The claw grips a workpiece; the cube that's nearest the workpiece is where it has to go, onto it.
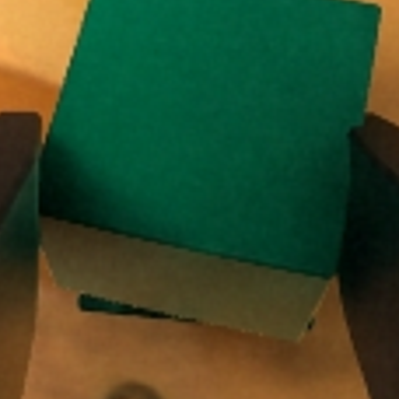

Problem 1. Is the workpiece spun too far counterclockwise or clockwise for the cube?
Clockwise

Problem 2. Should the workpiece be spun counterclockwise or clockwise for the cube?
Counterclockwise

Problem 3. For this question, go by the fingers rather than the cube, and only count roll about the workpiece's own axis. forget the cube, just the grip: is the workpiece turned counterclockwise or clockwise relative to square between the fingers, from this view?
clockwise

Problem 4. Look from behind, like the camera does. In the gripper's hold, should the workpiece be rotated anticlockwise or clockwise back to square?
It should be rotated anticlockwise by 15 degrees.

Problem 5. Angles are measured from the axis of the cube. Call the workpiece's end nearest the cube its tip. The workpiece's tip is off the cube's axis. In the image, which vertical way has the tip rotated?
Down

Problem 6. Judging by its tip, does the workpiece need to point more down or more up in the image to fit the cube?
up

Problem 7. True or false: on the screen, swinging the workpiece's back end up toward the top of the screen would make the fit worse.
True
